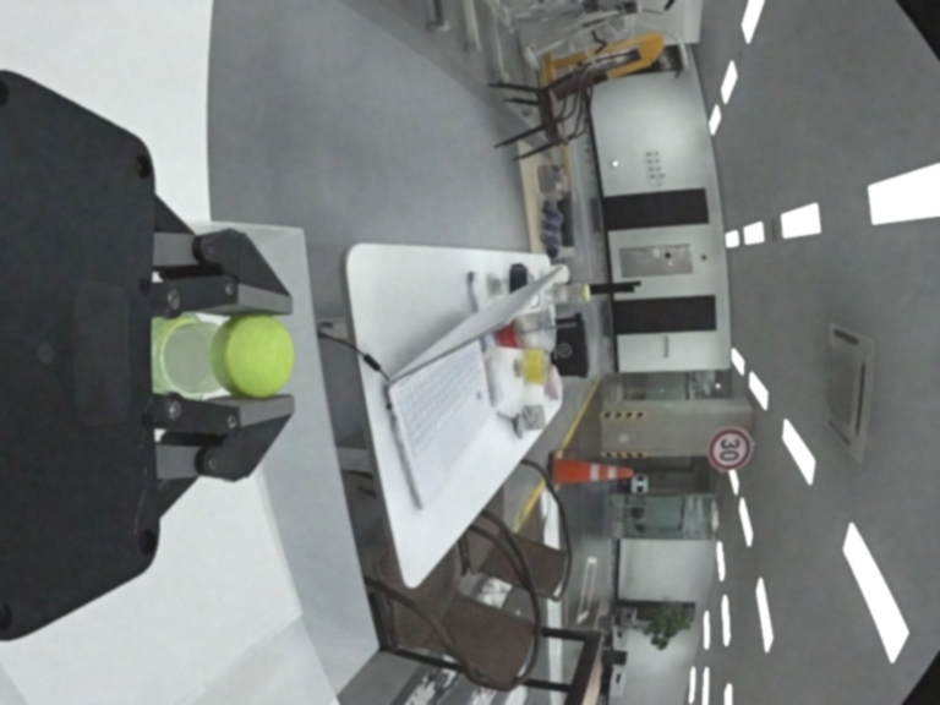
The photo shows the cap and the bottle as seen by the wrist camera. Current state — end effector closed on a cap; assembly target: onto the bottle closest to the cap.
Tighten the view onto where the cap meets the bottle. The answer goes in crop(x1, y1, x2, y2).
crop(150, 260, 340, 450)
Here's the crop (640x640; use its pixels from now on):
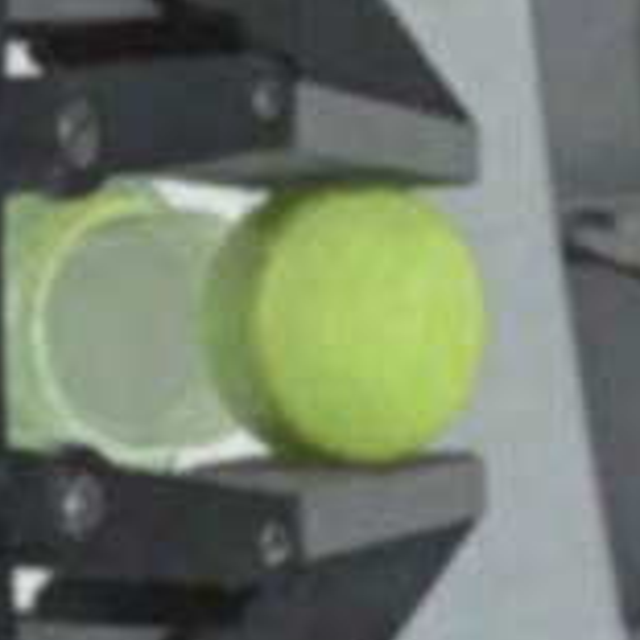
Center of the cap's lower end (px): (320, 323)
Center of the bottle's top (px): (191, 327)
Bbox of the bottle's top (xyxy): [91, 210, 284, 446]
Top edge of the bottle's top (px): (186, 206)
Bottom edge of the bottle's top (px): (200, 448)
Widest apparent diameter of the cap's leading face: 277 px
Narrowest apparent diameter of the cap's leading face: 233 px
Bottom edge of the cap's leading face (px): (329, 461)
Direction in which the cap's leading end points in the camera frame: [-0.84, 0.02, 0.54]
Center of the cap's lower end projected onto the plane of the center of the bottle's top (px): (277, 325)
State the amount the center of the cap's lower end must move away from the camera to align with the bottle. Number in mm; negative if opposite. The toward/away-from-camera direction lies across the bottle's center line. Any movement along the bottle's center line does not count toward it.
-11.9
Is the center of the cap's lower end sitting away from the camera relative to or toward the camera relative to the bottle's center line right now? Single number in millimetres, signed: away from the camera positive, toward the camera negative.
+11.9
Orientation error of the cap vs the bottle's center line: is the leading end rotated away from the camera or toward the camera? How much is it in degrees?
9° away
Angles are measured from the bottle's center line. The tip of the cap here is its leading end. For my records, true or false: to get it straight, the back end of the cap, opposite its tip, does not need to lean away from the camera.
False
